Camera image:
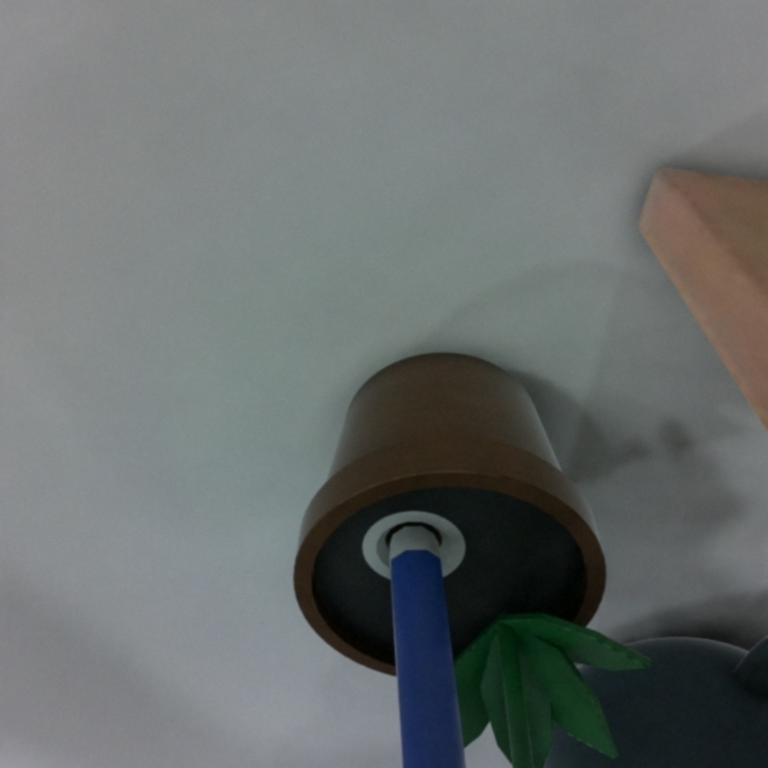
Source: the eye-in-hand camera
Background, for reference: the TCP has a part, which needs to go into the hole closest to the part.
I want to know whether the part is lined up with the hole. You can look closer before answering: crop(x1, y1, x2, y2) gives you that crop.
crop(270, 470, 520, 720)
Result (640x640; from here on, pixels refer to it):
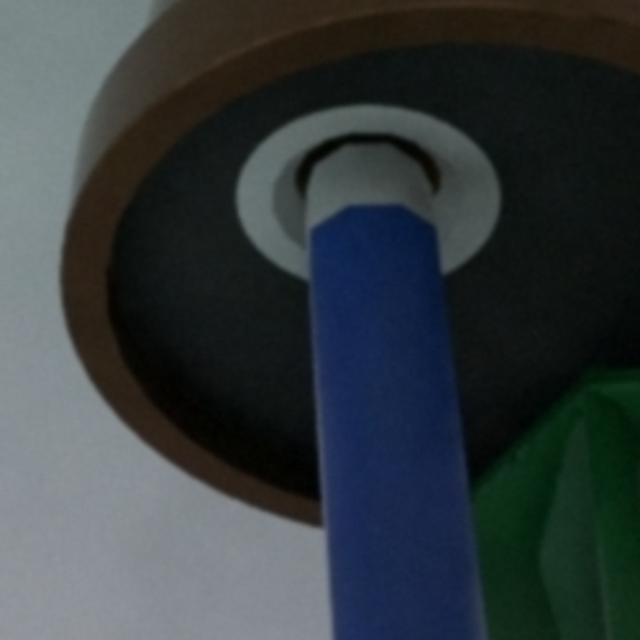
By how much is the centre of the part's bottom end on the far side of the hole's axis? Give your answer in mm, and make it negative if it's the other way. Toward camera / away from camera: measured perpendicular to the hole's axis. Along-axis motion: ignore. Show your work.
Leading end at (365, 176), hole at (368, 201)
Gap along the axis ≈ 1.4 mm
Pushed straight in, it lands at (365, 164)
Its miss has a component of 37.1 px toward the camera
Scale that way ≈ 8.53 px/mm
Offset = 37.1 / 8.53 = 4.3 mm
So: -4.3
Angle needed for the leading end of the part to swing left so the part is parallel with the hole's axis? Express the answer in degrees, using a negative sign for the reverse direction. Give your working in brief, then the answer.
Leading end at (365, 176)
30 mm back along its center line: (395, 506)
If it were straight, that would be at (367, 490)
The difference has a component of 28.5 px right
At about 14.27 px/mm, that's 28.5 / 14.27 = 2.0 mm
Its back end leans asin(2.0 / 30) = 4° that way, so its leading end points left
So: -4
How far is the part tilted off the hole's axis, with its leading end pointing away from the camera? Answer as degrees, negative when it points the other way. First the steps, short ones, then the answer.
Leading end at (365, 176)
30 mm back along its center line: (395, 506)
If it were straight, that would be at (367, 490)
The difference has a component of 17.5 px away from the camera
At about 8.84 px/mm, that's 17.5 / 8.84 = 2.0 mm
Its back end leans asin(2.0 / 30) = 4° that way, so its leading end points toward the camera
So: -4
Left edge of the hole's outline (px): (277, 201)
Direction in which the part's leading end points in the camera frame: [-0.04, -0.62, 0.78]
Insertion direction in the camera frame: [0.03, -0.57, 0.82]
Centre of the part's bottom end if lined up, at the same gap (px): (368, 214)
